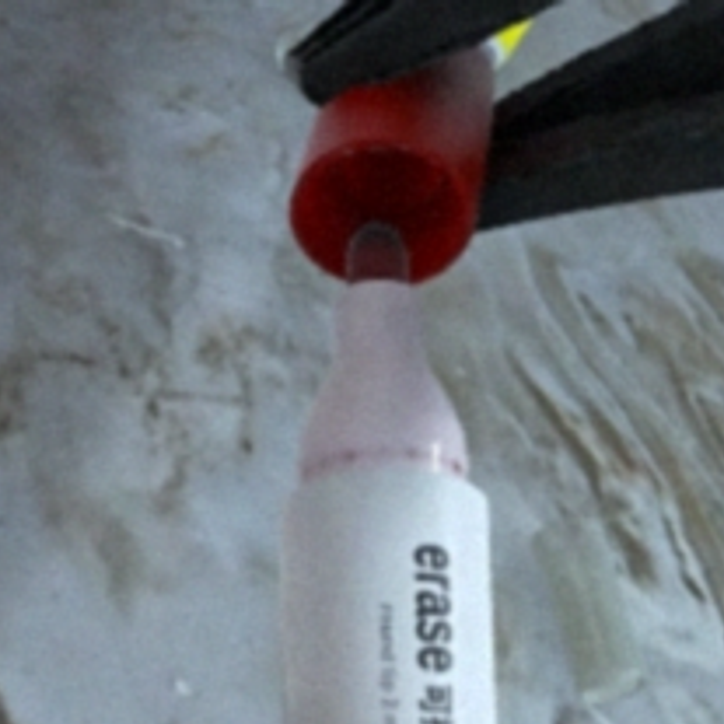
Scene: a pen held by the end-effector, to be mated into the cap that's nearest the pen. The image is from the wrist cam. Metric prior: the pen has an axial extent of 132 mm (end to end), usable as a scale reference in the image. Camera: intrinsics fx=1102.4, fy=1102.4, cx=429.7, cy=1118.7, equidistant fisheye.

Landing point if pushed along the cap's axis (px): (379, 212)
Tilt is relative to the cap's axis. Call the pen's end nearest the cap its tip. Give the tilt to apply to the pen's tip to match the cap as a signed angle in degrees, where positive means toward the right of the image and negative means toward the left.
+10.3°
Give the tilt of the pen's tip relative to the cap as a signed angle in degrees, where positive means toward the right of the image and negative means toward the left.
-10.3°
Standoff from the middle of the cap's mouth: 2.8 mm
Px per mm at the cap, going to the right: 12.1
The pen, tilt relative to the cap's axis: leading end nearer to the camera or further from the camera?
Nearer
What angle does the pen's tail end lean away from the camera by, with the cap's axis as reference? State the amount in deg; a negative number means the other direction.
27.2
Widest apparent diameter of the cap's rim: 162 px
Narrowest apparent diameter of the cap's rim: 129 px
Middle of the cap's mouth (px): (381, 216)
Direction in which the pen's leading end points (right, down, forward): [-0.03, -0.98, -0.20]
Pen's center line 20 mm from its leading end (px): (381, 429)
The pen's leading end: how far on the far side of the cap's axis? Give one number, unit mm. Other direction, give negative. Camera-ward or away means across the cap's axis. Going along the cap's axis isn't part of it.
-0.4
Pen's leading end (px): (376, 225)
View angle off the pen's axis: 55.1 deg
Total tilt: 29.0 deg
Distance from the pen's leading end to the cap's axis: 0.5 mm
